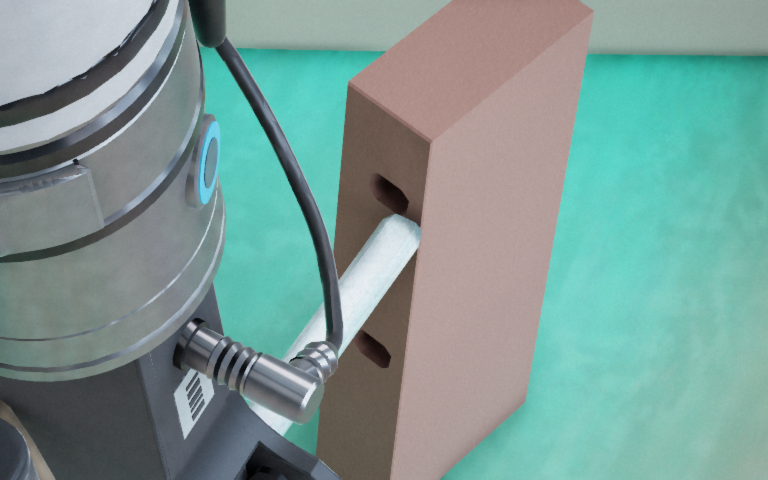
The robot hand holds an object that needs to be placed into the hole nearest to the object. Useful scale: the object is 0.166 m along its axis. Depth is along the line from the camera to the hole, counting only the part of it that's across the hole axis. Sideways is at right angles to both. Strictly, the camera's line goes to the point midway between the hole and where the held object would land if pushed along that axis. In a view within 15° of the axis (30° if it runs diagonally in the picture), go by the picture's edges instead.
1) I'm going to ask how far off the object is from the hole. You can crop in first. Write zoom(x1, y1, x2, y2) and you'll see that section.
zoom(250, 110, 490, 350)
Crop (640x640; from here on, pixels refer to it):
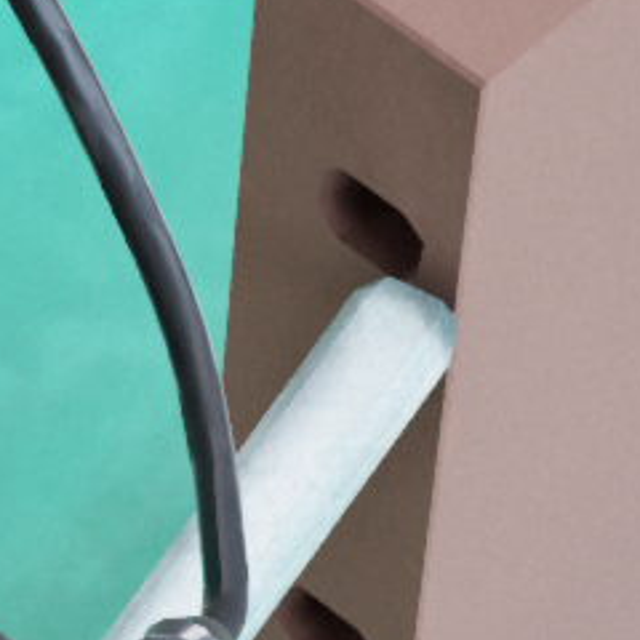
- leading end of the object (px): [414, 313]
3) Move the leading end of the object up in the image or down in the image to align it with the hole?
up
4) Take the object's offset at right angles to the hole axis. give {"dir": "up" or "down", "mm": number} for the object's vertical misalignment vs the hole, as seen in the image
{"dir": "down", "mm": 8.2}
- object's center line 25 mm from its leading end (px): [269, 513]
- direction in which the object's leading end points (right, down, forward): [0.49, -0.68, 0.55]
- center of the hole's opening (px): [370, 225]
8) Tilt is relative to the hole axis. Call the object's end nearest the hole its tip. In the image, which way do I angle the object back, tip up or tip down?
Tip down
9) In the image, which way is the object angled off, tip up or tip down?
Tip up
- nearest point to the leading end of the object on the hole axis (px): [358, 235]
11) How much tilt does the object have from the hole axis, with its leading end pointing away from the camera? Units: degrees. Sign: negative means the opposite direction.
3.8
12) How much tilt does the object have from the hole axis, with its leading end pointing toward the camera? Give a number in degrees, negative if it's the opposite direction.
-3.8
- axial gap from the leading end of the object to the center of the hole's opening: 1.5 mm
